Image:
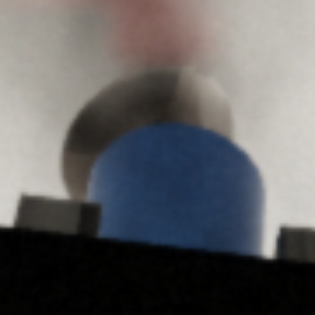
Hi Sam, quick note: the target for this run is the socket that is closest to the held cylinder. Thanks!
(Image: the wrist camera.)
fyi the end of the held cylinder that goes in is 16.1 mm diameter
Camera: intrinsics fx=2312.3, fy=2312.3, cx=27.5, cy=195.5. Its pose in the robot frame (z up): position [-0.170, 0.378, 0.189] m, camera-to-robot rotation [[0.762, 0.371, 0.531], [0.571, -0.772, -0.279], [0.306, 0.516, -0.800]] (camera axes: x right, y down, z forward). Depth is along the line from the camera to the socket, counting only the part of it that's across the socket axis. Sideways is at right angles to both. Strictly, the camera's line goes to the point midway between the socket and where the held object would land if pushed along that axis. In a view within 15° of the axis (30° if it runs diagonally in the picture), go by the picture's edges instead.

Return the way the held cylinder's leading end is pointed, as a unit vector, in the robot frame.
[0.25, 0.34, -0.91]
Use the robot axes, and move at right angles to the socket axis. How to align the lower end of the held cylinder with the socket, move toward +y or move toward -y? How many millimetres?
0.2 mm +y
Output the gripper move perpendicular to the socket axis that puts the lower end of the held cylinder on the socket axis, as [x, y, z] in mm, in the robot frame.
[-0.3, 0.2, 0.0]
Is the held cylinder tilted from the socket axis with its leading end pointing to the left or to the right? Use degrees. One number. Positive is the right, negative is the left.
24
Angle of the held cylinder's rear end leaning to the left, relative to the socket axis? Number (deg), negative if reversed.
24
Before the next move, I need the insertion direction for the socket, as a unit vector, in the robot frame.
[0.00, 0.00, -1.00]
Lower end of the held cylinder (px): (177,190)
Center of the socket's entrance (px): (149,148)
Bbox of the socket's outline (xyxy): [62, 68, 234, 225]
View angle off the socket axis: 38°
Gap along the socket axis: 7.0 mm
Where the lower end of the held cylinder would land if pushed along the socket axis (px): (150,151)
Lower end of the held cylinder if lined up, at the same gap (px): (176,187)
